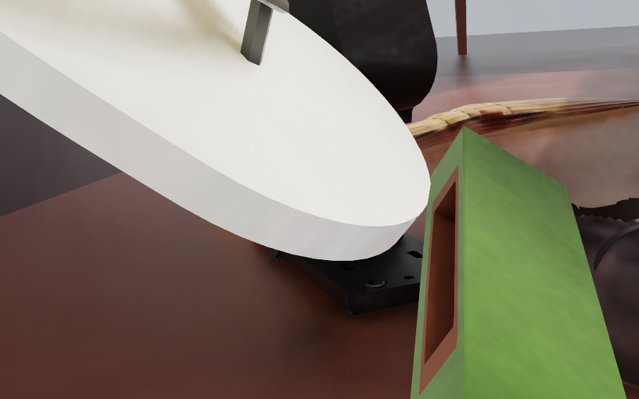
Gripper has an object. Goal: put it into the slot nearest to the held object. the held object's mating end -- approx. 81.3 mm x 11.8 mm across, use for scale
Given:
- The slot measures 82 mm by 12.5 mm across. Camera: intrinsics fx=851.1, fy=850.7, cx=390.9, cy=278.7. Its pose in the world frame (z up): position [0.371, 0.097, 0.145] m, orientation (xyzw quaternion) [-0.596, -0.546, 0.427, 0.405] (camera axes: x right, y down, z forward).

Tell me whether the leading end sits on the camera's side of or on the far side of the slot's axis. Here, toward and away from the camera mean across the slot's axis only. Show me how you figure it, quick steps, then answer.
Leading end at (417, 207), slot at (441, 259)
Gap along the axis ≈ 11.4 mm
Pushed straight in, it lands at (454, 228)
Its miss has a component of 4.2 px away from the camera
Scale that way ≈ 0.87 px/mm
Offset = 4.2 / 0.87 = 4.8 mm
Answer: far side

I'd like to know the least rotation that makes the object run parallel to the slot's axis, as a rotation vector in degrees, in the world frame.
[4, -1, -2]

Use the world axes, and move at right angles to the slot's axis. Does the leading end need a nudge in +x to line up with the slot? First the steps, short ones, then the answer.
Move down in the image ≈ 8.6 mm, along [0.18, -0.55, -0.81]
Move away from the camera ≈ -4.8 mm, along [-0.98, -0.10, -0.15]
x: 8.6 × 0.18 + -4.8 × -0.98 = 6.3 mm
Answer: yes

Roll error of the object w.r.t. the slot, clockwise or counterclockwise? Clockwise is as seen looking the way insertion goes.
clockwise

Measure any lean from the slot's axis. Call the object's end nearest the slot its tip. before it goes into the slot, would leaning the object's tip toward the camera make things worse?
no

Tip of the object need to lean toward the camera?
Yes

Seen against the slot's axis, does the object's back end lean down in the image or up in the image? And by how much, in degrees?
3° up

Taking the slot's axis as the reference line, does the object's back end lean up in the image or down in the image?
up

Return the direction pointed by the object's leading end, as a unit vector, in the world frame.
[-0.04, 0.79, -0.61]

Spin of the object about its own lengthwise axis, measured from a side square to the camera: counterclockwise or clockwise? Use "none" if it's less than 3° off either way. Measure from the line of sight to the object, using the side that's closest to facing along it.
clockwise

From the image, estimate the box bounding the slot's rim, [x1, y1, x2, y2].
[423, 179, 455, 366]

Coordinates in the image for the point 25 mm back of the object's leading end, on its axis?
(336, 154)

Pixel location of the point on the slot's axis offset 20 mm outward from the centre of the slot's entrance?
(374, 221)

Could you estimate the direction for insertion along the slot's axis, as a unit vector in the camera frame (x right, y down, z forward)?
[0.86, 0.47, 0.19]

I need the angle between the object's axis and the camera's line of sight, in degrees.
77

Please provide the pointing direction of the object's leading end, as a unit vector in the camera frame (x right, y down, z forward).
[0.82, 0.51, 0.24]

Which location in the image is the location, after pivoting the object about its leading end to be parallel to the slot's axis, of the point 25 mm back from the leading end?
(333, 159)

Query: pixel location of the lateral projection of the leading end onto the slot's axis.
(403, 237)
